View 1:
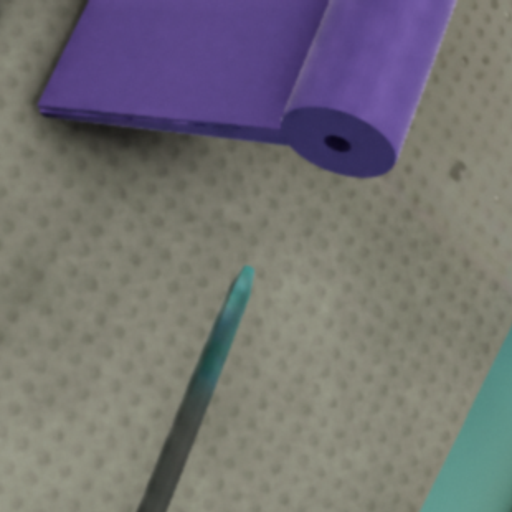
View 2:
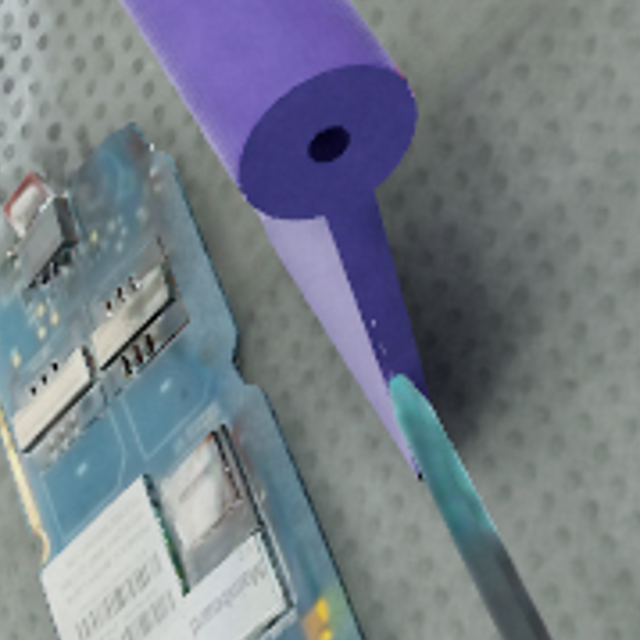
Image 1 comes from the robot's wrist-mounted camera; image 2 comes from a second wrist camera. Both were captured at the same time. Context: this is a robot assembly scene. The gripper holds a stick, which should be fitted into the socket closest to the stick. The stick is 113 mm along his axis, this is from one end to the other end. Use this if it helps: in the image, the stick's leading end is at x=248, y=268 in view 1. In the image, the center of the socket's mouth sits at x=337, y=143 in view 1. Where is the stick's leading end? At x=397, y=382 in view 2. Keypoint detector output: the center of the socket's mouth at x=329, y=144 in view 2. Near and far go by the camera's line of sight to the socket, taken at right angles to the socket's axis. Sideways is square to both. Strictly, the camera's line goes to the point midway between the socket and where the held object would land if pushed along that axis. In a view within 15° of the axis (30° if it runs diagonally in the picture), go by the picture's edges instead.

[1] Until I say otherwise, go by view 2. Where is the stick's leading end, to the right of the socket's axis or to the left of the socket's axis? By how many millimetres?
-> left, 6.8 mm

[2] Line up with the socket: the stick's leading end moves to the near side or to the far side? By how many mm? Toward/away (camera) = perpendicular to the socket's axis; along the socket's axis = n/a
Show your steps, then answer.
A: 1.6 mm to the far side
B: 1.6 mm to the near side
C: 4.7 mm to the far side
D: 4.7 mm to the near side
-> View 2: leading end at x=397, y=382, socket at x=329, y=144
View 1: leading end at x=248, y=268, socket at x=337, y=143
Let g be the gap along the axis, d the offset away from view 2's camera, and s the offset to the right in view 2
s ≈ -6.8 mm
In view 2 it looks 21.2 mm out along the axis: 0.76 g + 0.65 d + 0.01 s = 21.2
In view 1 it looks -5.5 mm across the axis (right is positive): -0.78 d + 0.62 s = -5.5
Solving: g = 26.6 mm, d = 1.6 mm
So: B

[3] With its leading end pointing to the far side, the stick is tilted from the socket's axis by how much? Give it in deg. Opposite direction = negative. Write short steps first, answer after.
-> If it were straight, the stick would be seen about 55° from end-on
It's seen about 51° from end-on
Its rear end leans 55 - 51 = 4° to the near side, so its leading end points to the far side
So: 4

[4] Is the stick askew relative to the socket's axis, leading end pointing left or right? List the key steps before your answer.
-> Leading end at x=397, y=382
20 mm back along its center line: x=478, y=543
If it were straight, that would be at x=499, y=542
The difference has a component of 18.1 px left
At about 11.56 px/mm, that's 18.1 / 11.56 = 1.6 mm
Its rear end leans asin(1.6 / 20) = 5° that way, so its leading end points right
So: right

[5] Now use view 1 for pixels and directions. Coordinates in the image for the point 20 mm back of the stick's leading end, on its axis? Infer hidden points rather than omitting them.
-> x=200, y=387

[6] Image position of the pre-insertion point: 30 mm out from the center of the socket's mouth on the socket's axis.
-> x=271, y=310

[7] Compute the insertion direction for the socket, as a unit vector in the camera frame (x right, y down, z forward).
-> [0.36, -0.89, 0.28]

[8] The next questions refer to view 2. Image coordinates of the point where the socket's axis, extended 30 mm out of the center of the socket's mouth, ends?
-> x=471, y=356

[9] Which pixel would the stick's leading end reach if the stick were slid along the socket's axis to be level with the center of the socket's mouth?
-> x=276, y=192

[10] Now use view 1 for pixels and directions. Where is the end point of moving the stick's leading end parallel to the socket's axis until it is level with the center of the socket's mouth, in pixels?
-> x=309, y=117

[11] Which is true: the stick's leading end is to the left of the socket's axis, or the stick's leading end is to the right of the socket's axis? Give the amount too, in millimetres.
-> left, 5.5 mm

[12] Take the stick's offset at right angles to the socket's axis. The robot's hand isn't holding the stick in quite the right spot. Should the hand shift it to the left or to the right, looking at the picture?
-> It should shift it to the right.

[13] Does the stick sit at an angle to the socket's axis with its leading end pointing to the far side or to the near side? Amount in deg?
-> far side, 6°

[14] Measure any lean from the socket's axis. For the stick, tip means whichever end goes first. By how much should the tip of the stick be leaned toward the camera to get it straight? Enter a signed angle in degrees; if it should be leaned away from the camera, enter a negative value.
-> 6°
